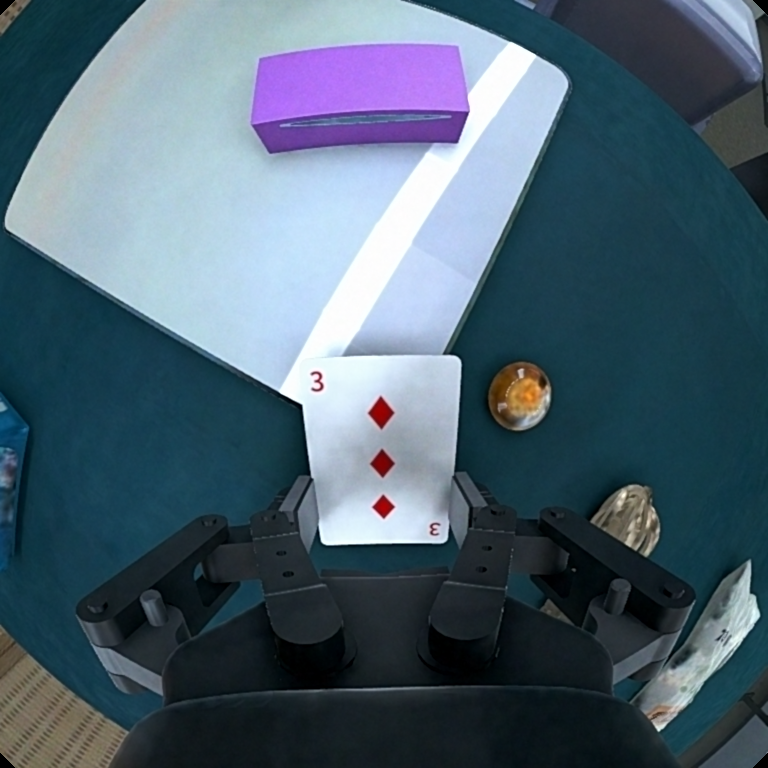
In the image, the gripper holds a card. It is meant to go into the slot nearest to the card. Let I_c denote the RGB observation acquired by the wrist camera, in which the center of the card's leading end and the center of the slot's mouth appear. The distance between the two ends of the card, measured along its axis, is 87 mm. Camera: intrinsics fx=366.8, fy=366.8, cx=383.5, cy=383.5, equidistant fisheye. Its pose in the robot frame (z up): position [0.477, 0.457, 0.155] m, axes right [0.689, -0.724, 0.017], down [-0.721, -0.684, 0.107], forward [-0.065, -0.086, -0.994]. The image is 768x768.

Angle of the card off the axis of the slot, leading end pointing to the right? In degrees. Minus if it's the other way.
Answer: 1
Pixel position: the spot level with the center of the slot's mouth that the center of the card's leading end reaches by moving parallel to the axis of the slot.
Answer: [370, 117]
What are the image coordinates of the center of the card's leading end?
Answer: [379, 356]
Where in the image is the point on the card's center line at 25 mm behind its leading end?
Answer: [381, 421]
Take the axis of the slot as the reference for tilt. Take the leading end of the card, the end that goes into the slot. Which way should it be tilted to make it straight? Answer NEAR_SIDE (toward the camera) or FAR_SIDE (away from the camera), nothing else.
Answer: FAR_SIDE
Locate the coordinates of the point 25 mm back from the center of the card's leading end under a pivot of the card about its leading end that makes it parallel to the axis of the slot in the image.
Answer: [382, 427]
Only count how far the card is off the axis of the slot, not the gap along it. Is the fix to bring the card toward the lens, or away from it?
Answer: Away from the lens, 2 mm.
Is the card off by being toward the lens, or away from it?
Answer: Toward the lens, 2 mm.
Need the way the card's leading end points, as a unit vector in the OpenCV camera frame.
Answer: [-0.02, -0.94, -0.34]
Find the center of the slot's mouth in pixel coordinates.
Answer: [365, 119]
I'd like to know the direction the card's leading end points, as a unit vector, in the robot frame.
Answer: [0.69, 0.69, 0.24]
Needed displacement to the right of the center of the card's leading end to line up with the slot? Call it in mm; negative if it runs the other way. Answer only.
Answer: -2
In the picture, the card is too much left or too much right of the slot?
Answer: Too much right
